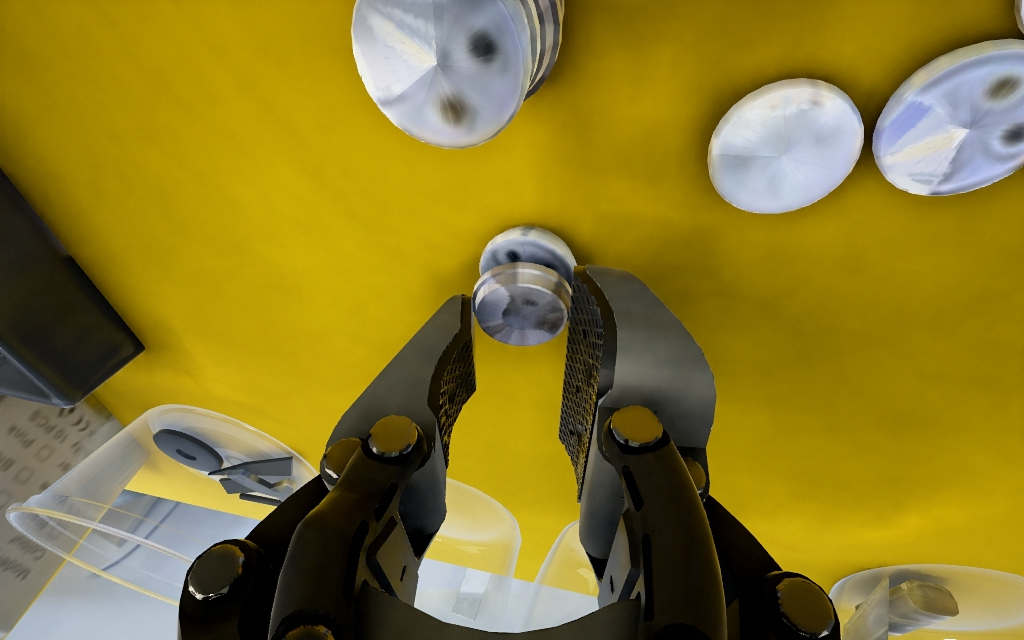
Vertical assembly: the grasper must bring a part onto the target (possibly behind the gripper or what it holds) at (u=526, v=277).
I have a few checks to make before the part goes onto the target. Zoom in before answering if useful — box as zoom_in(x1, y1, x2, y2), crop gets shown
zoom_in(470, 210, 640, 380)
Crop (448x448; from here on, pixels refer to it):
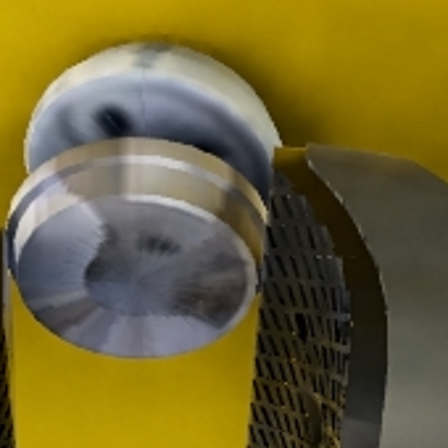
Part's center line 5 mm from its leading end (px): (136,270)
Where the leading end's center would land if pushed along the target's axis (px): (146,208)
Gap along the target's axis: 3.8 mm
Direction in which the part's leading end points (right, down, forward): [0.05, -0.74, 0.68]
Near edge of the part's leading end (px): (170,136)
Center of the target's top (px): (149,178)
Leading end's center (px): (138,233)
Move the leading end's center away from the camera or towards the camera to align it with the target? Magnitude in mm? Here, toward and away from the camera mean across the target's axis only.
3.9 mm towards
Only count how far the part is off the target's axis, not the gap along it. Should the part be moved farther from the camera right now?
No
